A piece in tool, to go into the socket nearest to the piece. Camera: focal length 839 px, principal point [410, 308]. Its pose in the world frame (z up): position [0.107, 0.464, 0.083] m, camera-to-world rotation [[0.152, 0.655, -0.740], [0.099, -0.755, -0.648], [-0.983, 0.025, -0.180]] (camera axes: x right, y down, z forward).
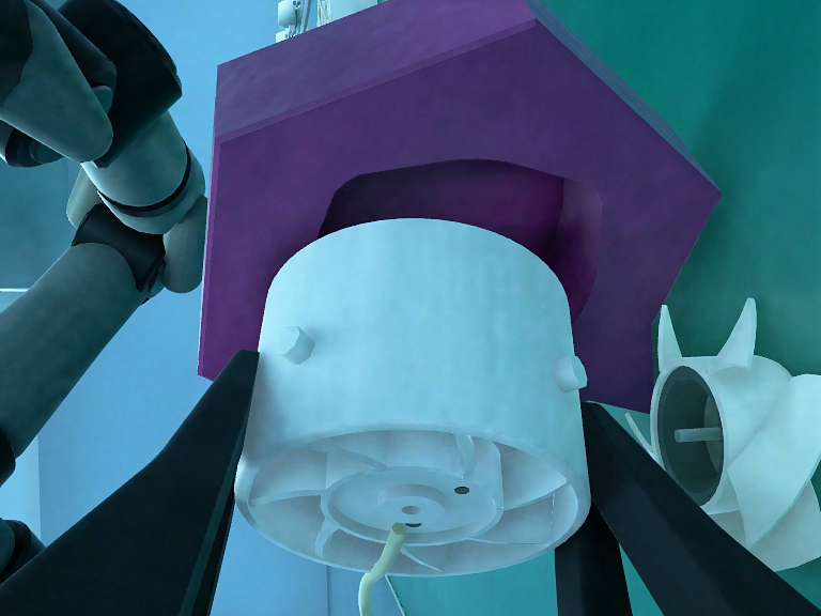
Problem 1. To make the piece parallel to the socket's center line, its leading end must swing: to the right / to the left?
Left

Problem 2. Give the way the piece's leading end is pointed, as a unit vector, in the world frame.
[-0.97, 0.19, -0.16]

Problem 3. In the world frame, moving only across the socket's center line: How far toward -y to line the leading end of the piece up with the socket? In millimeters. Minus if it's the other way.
-0.7

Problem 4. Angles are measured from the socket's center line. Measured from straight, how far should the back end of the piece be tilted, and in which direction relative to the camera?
8°, toward the camera

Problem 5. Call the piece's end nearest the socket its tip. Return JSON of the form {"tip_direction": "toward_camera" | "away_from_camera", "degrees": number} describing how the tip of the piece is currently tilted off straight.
{"tip_direction": "toward_camera", "degrees": 8}

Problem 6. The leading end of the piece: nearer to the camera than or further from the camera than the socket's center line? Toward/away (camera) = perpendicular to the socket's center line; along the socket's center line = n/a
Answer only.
Nearer

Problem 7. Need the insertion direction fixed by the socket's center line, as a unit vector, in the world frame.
[-1.00, 0.00, 0.00]

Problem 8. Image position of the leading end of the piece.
[416, 324]

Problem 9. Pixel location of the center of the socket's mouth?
[452, 288]

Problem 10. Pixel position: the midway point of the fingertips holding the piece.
[415, 403]

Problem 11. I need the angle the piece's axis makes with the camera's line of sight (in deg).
53

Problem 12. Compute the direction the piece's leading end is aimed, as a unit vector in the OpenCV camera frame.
[0.03, -0.78, 0.62]

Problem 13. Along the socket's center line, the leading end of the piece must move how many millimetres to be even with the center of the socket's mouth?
8.1 mm

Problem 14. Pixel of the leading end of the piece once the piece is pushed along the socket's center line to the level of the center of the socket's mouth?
[409, 292]
